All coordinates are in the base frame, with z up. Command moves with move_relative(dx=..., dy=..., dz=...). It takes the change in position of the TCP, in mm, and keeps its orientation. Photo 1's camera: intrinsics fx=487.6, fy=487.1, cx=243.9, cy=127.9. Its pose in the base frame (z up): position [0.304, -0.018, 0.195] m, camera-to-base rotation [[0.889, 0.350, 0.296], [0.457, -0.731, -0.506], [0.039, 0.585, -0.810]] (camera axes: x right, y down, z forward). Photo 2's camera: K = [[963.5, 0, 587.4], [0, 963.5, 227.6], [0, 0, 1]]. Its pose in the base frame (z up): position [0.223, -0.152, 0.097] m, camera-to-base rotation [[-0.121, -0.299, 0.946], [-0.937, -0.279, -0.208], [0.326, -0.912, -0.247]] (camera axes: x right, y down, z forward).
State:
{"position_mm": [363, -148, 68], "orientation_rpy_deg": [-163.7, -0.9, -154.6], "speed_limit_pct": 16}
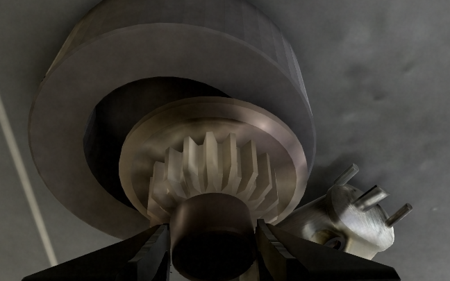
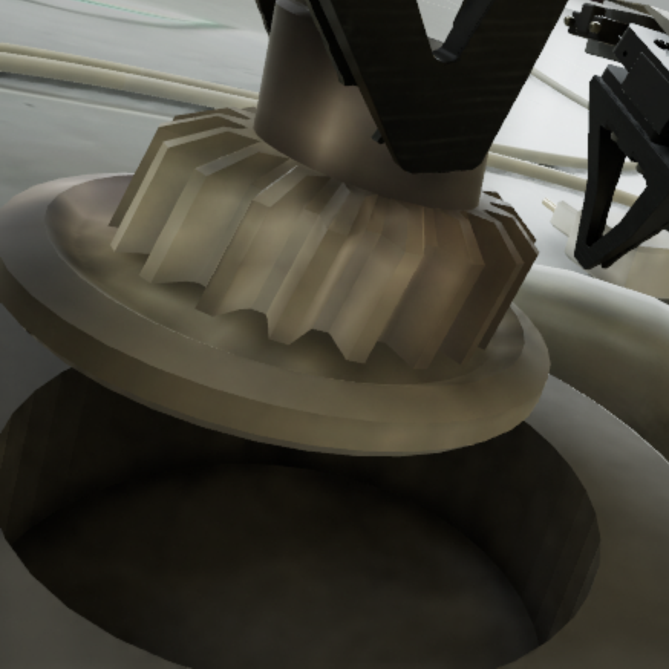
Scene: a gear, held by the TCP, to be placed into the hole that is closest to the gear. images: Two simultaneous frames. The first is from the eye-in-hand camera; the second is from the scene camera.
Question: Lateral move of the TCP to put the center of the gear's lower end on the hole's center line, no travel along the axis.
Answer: move_relative(dx=-15, dy=-12, dz=0)
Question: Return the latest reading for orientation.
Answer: [-163.7, -0.9, -154.6]
